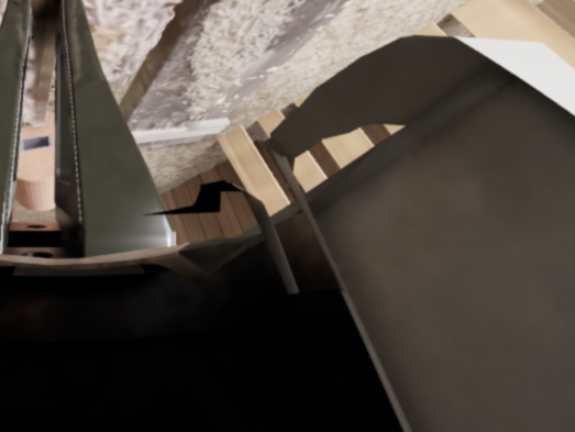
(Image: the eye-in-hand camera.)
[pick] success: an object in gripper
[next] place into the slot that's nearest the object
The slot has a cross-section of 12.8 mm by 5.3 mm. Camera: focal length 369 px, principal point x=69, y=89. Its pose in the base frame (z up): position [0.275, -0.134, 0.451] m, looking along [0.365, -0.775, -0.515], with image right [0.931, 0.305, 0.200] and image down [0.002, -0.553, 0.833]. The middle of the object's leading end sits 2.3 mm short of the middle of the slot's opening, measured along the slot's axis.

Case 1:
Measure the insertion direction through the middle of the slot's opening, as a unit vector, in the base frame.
[0.29, -0.96, 0.00]

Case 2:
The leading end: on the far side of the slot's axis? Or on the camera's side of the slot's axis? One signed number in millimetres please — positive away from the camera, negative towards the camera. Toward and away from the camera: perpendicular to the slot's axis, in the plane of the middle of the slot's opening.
9.7

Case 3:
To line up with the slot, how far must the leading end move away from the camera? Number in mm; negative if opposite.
-9.7

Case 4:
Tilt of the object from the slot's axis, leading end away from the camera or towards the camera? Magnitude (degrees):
towards, 3°

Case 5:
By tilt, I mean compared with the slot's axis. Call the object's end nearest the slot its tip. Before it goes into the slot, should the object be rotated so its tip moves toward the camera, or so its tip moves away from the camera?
It should be rotated so its tip moves away from the camera.

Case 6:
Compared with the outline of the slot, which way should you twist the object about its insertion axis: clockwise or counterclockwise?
Twist it counterclockwise.

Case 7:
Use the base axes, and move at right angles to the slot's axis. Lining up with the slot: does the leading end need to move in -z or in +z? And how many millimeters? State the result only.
+z, 9.6 mm

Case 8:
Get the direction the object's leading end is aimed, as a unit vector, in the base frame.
[0.18, -0.98, 0.04]
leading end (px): x=34, y=123
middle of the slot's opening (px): x=35, y=143
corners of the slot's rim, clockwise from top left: x=21, y=140, x=48, y=135, x=49, y=145, x=23, y=150
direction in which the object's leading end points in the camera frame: [-0.12, 0.58, 0.81]
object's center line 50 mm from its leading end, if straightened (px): x=26, y=63
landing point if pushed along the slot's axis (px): x=34, y=125
